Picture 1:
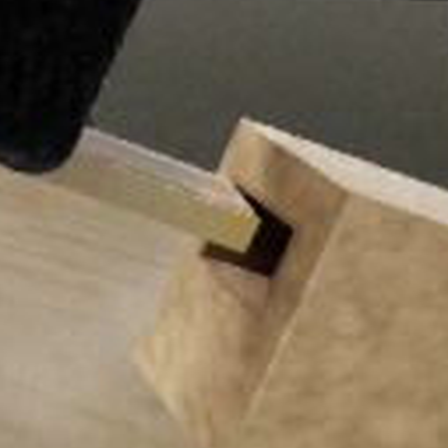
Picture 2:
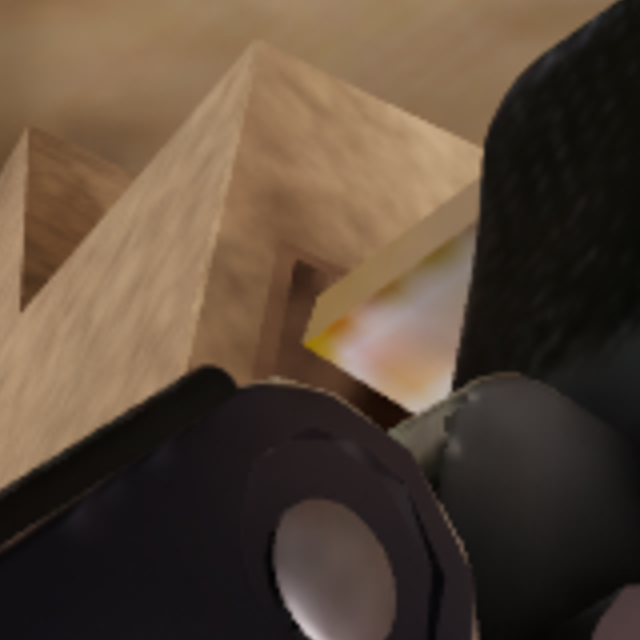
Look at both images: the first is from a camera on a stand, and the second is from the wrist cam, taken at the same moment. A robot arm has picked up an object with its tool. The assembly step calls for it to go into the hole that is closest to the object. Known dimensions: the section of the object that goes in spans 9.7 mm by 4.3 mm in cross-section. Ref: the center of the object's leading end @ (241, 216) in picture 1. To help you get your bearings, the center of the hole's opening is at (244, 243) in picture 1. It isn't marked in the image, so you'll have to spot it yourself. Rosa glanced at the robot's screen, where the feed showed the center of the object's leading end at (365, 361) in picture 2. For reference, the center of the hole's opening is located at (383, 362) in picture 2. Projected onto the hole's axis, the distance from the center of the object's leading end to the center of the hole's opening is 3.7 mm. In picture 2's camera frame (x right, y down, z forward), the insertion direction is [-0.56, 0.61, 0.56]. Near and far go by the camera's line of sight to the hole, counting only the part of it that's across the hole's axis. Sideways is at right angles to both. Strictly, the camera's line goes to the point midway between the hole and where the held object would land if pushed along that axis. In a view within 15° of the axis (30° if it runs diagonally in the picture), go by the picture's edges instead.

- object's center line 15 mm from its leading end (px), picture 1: (115, 170)
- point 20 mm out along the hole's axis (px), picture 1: (88, 189)
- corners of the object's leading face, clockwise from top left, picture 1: (238, 182), (261, 220), (243, 253), (221, 213)
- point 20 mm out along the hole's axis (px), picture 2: (551, 205)
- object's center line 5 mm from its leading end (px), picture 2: (414, 326)
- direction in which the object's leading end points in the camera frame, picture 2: [-0.65, 0.56, 0.51]
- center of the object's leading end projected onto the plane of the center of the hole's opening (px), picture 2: (336, 388)
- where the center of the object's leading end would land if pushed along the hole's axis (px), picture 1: (269, 226)
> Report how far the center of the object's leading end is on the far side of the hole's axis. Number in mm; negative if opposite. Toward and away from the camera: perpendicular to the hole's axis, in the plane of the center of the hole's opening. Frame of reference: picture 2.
-4.5
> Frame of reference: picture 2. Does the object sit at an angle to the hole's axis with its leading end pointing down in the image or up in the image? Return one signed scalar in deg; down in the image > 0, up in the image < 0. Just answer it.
-5.6
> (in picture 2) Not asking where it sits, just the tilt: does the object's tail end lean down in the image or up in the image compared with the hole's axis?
down
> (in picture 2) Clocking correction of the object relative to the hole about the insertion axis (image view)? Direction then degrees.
CCW 8.6 deg
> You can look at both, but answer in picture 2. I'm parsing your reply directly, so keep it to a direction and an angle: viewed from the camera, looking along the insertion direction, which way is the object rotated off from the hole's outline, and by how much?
clockwise 8.6°
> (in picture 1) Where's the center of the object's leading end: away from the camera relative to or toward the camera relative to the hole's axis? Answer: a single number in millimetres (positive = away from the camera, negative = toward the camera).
-3.7
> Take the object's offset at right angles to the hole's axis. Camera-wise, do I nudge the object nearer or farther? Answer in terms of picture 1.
farther
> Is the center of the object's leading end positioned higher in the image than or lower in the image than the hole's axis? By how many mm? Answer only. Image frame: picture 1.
higher, 2.7 mm
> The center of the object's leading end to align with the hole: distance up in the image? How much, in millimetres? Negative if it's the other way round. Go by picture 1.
-2.7
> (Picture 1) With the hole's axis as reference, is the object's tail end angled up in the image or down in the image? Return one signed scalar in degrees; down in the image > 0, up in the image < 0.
-1.1
